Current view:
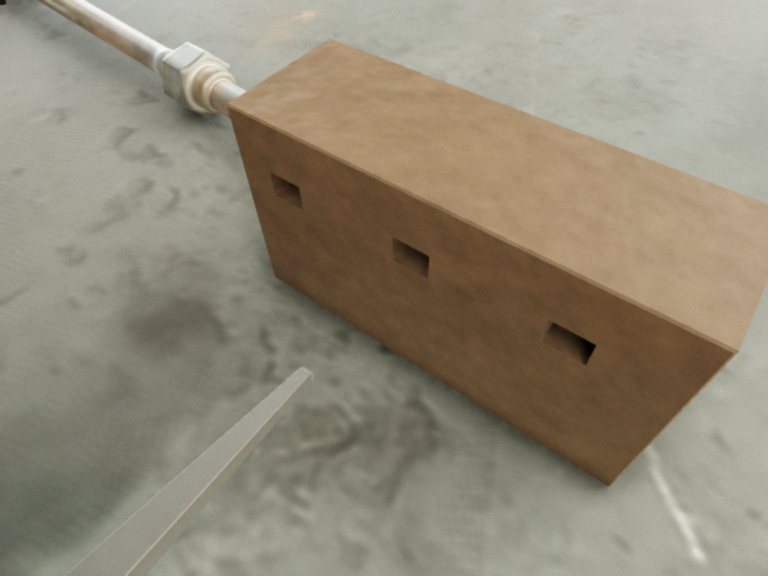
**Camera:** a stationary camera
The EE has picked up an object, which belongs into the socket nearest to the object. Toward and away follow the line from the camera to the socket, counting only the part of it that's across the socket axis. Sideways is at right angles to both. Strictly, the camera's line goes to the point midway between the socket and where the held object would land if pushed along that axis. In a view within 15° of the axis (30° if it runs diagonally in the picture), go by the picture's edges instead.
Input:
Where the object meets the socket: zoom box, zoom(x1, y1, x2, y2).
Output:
zoom(230, 190, 580, 540)
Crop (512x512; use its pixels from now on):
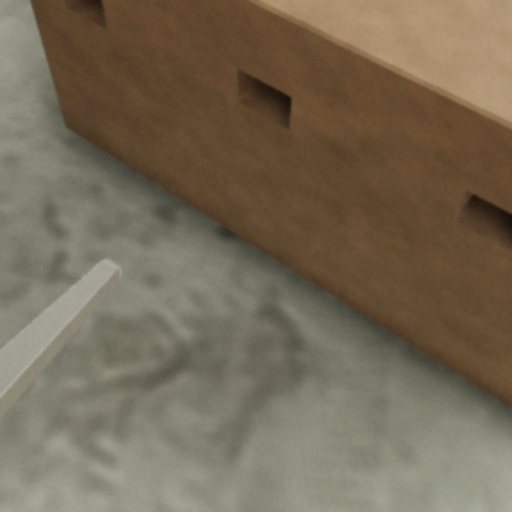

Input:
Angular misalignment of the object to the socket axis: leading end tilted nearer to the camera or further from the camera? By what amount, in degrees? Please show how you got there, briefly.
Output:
If it were straight, the object would be seen about 73° from end-on
It's seen about 68° from end-on
Its rear end leans 73 - 68 = 5° nearer to the camera, so its leading end points further from the camera
=> further, 5 degrees

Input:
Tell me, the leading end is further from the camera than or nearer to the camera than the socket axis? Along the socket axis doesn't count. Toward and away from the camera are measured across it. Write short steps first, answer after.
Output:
Leading end at [114, 266], socket at [263, 99]
Gap along the axis ≈ 38.0 mm
Pushed straight in, it lands at [281, 88]
Its miss has a component of 20.7 px nearer to the camera
Scale that way ≈ 3.61 px/mm
Offset = 20.7 / 3.61 = 5.7 mm
=> nearer

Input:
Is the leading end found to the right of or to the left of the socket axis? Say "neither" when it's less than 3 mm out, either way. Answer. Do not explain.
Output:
neither

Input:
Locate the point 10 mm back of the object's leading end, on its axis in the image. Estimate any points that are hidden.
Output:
[60, 321]

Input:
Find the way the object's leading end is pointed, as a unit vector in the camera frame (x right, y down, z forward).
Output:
[0.59, -0.59, 0.56]

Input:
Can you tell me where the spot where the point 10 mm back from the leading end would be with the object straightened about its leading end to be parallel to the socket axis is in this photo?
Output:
[60, 324]

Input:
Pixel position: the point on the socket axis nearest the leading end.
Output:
[101, 271]
